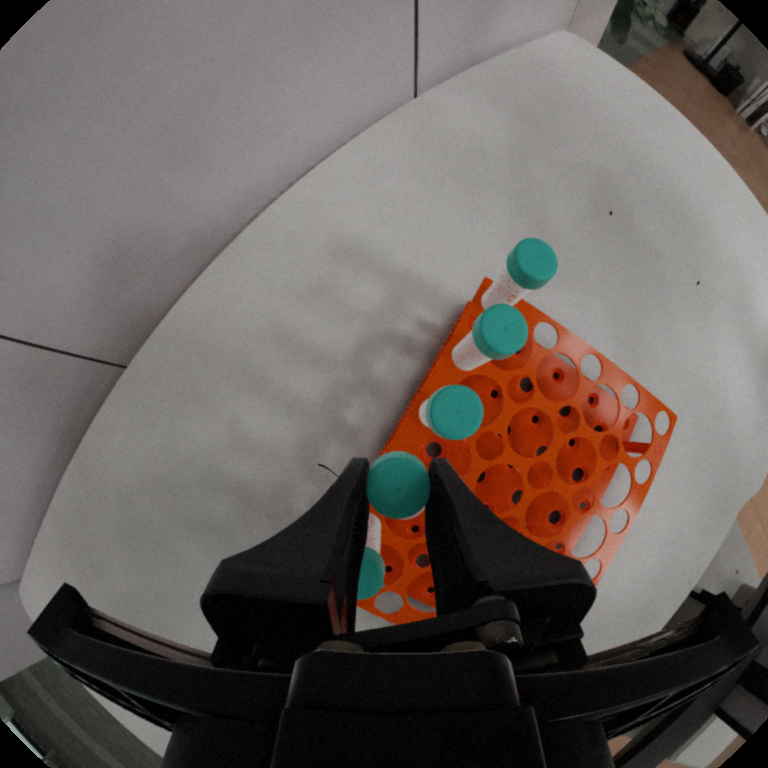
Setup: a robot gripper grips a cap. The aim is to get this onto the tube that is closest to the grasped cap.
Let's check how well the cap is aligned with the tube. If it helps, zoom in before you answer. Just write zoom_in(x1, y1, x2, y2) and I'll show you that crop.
zoom_in(300, 410, 440, 550)
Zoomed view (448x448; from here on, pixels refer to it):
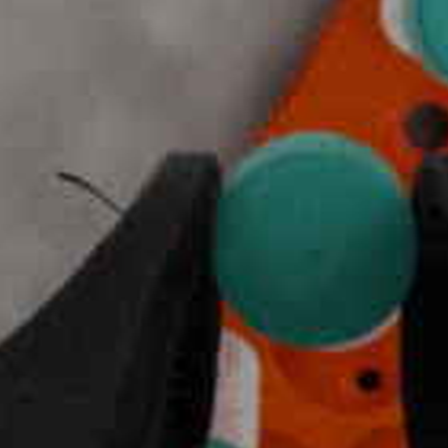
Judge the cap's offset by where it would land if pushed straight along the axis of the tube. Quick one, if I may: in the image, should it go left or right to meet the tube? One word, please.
right
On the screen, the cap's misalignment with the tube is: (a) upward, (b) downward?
(a) upward
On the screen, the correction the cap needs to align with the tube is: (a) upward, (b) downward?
(b) downward
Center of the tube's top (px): (336, 281)
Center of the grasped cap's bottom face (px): (313, 229)
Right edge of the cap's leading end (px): (413, 228)
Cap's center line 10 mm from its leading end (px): (314, 252)
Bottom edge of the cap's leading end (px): (312, 324)
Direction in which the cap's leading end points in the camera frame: [0.02, 0.05, 1.00]
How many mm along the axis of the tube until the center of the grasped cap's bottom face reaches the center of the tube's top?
Can't tell exactly when looking along the axis: probably 4 to 18 mm. A side view would help.
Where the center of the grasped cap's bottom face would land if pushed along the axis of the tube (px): (310, 215)
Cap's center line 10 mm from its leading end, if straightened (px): (316, 248)
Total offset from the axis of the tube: 8 mm
